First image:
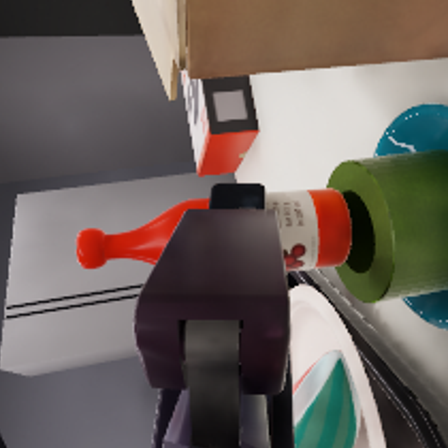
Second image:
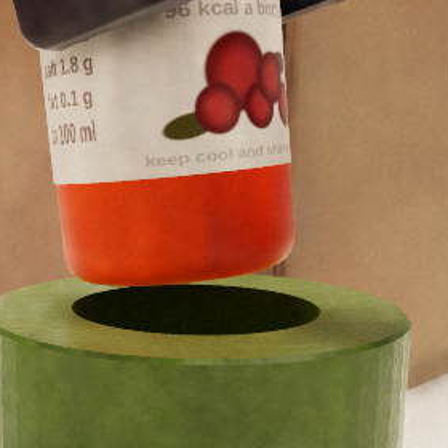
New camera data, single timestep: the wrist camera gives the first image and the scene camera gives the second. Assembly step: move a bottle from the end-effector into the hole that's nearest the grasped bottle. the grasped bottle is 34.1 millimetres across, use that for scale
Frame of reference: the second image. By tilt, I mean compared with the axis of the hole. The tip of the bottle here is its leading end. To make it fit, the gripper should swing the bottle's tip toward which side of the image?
Left

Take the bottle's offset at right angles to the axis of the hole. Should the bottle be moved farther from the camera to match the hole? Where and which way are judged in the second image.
No

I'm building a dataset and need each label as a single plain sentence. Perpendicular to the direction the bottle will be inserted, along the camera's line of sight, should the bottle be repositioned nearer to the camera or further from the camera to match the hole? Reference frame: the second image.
It should be repositioned nearer to the camera.

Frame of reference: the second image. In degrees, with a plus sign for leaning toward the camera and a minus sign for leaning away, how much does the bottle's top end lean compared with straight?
-2°

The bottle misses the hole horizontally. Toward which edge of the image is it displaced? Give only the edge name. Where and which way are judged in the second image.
left
